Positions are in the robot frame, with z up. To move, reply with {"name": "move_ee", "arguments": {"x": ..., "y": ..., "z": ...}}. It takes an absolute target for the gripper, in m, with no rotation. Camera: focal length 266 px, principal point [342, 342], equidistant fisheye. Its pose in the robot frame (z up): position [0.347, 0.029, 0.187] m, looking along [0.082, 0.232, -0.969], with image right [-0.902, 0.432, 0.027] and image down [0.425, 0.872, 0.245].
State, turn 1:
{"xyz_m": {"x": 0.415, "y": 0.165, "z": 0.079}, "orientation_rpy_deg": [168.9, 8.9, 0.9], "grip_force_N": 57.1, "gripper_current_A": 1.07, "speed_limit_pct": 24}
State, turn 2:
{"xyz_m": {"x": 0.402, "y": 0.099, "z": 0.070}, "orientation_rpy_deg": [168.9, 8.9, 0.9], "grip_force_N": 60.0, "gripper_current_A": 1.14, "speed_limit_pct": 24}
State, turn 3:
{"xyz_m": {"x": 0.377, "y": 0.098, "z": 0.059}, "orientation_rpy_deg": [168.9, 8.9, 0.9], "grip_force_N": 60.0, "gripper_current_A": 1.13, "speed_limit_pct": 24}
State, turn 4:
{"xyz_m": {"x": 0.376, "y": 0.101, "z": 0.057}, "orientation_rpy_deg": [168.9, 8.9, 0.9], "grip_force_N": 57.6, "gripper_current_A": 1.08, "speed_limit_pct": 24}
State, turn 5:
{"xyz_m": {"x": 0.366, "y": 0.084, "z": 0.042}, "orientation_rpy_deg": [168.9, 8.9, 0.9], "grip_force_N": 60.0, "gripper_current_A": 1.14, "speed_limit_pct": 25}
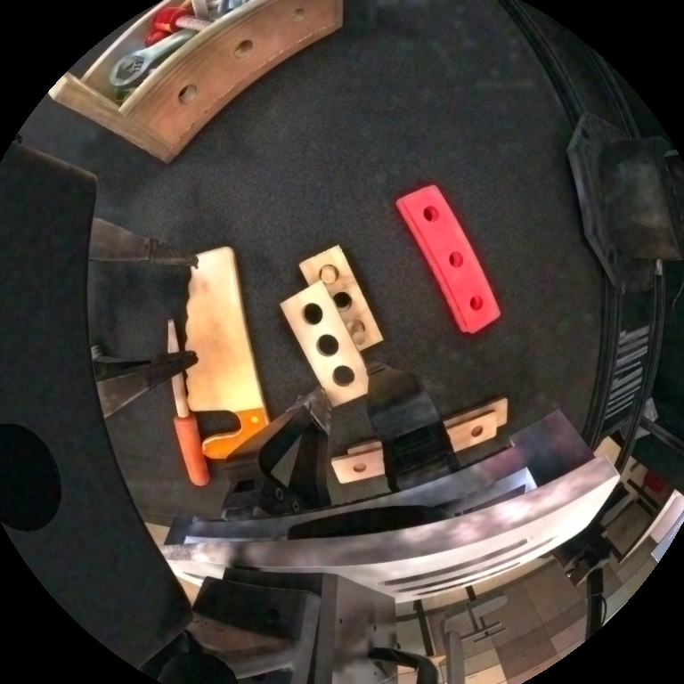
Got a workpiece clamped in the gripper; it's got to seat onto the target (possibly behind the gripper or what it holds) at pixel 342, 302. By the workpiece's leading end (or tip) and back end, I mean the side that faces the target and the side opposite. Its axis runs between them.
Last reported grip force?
60.0 N
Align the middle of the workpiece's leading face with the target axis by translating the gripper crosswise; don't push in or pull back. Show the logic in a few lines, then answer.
Now at {"x": 0.366, "y": 0.084, "z": 0.042}
Move by {"x": -0.017, "y": -0.017, "z": 0.000}
x: 0.366 - 0.017 = 0.349
y: 0.084 - 0.017 = 0.067
z: 0.042 + 0.000 = 0.042
Answer: {"name": "move_ee", "arguments": {"x": 0.349, "y": 0.067, "z": 0.042}}
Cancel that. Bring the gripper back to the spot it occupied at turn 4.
{"name": "move_ee", "arguments": {"x": 0.376, "y": 0.101, "z": 0.057}}
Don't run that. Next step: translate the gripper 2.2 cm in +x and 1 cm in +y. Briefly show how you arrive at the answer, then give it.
Now at {"x": 0.366, "y": 0.084, "z": 0.042}
Move by {"x": 0.022, "y": 0.010, "z": 0.000}
x: 0.366 + 0.022 = 0.388
y: 0.084 + 0.010 = 0.094
z: 0.042 + 0.000 = 0.042
Answer: {"name": "move_ee", "arguments": {"x": 0.388, "y": 0.094, "z": 0.042}}
